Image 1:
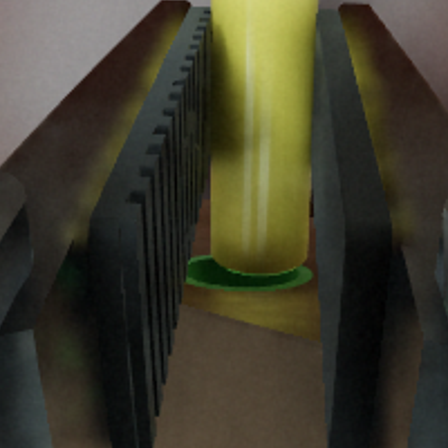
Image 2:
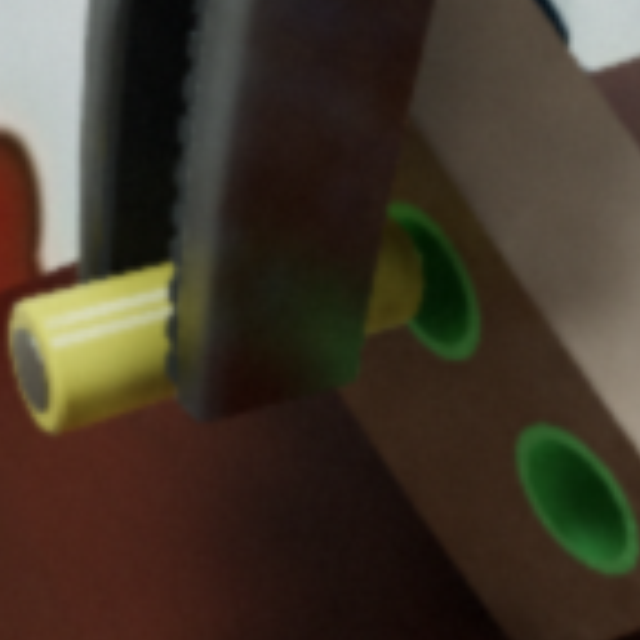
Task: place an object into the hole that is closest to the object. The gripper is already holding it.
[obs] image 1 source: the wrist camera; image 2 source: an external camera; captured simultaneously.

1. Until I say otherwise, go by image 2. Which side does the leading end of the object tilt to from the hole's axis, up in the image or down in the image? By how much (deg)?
9° down

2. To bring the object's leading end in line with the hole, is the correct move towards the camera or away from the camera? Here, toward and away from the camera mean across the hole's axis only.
towards

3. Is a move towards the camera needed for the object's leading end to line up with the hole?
yes

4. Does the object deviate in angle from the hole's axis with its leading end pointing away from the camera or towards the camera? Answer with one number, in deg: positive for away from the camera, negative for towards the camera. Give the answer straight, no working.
9

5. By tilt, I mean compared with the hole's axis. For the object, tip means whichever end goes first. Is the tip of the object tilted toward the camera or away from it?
away

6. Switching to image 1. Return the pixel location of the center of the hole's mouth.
(240, 271)

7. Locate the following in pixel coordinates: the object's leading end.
(259, 264)

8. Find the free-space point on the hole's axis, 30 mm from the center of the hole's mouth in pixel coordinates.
(248, 67)

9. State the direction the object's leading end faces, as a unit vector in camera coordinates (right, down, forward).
[-0.03, 0.91, 0.40]

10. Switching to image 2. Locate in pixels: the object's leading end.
(400, 265)

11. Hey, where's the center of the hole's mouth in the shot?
(425, 282)

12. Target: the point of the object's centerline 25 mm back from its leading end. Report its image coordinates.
(229, 312)

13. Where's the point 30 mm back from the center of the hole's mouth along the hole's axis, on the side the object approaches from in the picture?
(223, 389)

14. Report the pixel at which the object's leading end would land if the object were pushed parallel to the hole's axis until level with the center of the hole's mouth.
(410, 260)

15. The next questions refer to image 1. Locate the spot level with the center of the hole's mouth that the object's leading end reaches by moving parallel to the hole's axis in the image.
(258, 275)

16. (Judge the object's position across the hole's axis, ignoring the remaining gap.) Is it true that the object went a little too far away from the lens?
No
